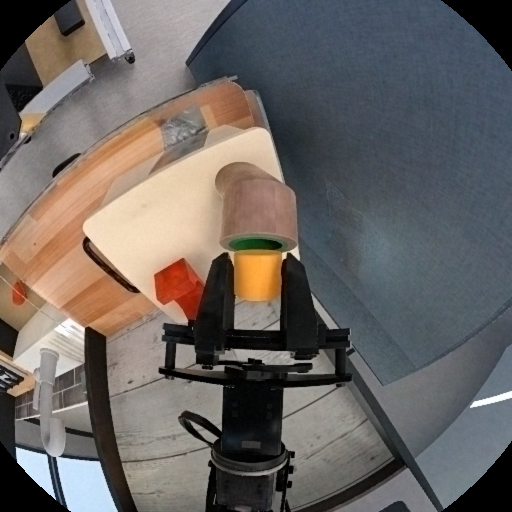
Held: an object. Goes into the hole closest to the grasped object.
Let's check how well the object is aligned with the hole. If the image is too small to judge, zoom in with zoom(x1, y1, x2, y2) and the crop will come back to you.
zoom(190, 210, 300, 320)
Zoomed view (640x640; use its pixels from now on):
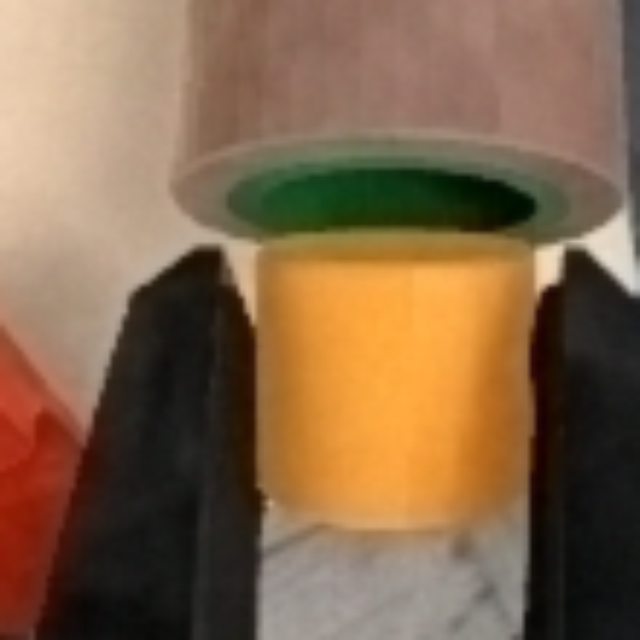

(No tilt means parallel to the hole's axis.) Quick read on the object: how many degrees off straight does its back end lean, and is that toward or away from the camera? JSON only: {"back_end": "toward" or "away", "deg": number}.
{"back_end": "away", "deg": 21}

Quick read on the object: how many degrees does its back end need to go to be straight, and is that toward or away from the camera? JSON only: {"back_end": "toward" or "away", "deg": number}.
{"back_end": "toward", "deg": 21}

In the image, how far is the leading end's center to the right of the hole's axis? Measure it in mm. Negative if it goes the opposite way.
0

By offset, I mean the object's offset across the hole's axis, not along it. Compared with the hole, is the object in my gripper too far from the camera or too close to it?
It's too close to the camera.

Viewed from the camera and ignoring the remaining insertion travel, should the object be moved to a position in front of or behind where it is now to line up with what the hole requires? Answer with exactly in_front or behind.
behind
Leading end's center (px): [395, 242]
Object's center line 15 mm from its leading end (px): [395, 393]
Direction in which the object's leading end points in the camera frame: [0.00, -0.99, -0.14]
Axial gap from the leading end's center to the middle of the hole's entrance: 5 mm
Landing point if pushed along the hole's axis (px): [395, 195]
